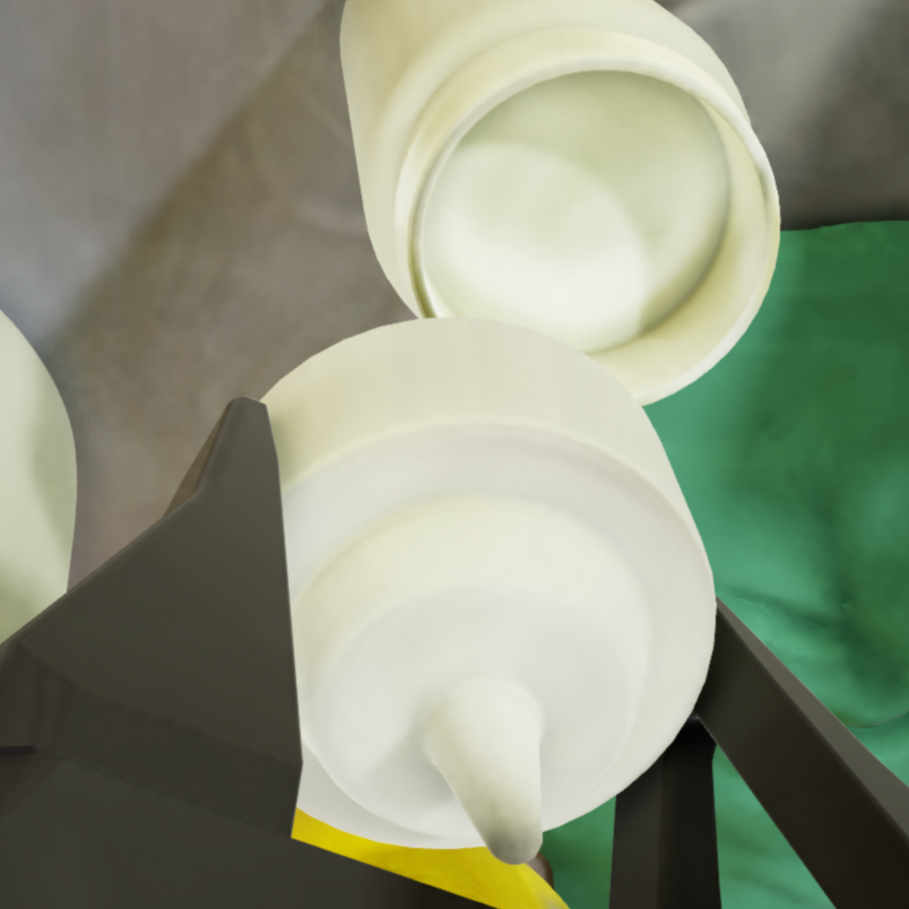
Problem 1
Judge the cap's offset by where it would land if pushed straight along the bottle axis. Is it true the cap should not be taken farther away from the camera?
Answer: Yes
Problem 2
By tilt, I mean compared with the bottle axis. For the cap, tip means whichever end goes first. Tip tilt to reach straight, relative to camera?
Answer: 3° away from the camera.
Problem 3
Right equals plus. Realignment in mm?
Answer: 29.6 mm
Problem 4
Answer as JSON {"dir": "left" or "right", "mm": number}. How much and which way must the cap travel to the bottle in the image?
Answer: {"dir": "right", "mm": 29.6}
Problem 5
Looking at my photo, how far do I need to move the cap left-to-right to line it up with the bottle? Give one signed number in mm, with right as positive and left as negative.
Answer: +29.6 mm
